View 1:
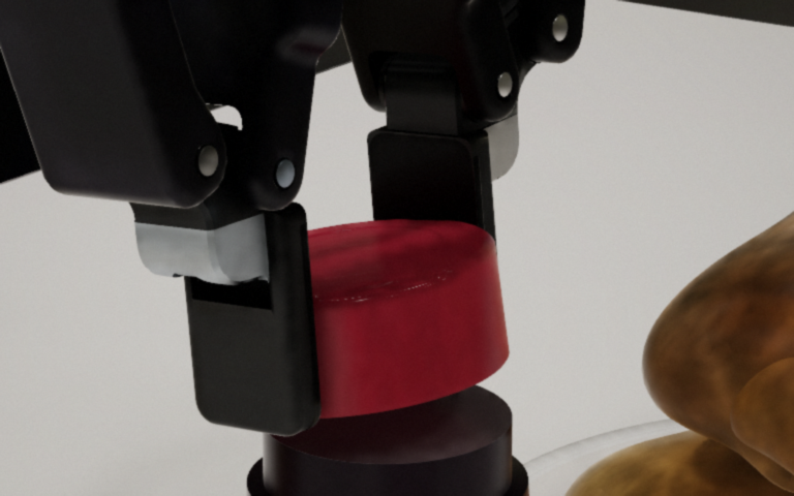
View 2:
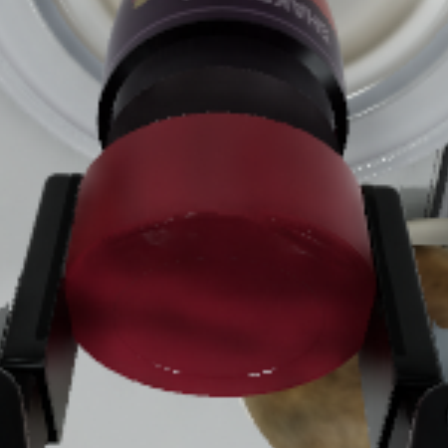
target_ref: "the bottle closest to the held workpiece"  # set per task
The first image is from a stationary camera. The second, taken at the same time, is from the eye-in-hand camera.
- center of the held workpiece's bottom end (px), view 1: (363, 372)
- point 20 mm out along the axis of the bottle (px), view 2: (220, 248)
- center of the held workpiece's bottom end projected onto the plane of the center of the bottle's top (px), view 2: (219, 190)
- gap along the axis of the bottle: 6.6 mm
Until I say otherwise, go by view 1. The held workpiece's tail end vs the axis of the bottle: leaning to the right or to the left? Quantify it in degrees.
7° left
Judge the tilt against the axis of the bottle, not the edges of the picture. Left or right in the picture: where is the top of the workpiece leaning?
Left
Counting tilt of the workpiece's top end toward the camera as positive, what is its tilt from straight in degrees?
-5°
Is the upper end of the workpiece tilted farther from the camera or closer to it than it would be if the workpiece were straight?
farther
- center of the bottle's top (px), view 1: (387, 415)
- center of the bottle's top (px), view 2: (221, 168)
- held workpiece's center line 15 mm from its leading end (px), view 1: (350, 286)
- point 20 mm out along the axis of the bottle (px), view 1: (386, 303)
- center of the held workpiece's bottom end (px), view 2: (219, 215)
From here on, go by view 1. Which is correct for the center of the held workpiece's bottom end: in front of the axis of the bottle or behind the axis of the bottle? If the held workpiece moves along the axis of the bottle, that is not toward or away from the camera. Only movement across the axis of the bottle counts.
behind
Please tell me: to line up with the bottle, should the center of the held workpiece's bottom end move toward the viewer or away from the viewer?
toward
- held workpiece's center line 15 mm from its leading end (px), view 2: (218, 289)
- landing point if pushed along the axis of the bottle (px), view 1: (363, 409)
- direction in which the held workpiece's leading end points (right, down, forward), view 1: [0.13, 0.96, 0.24]
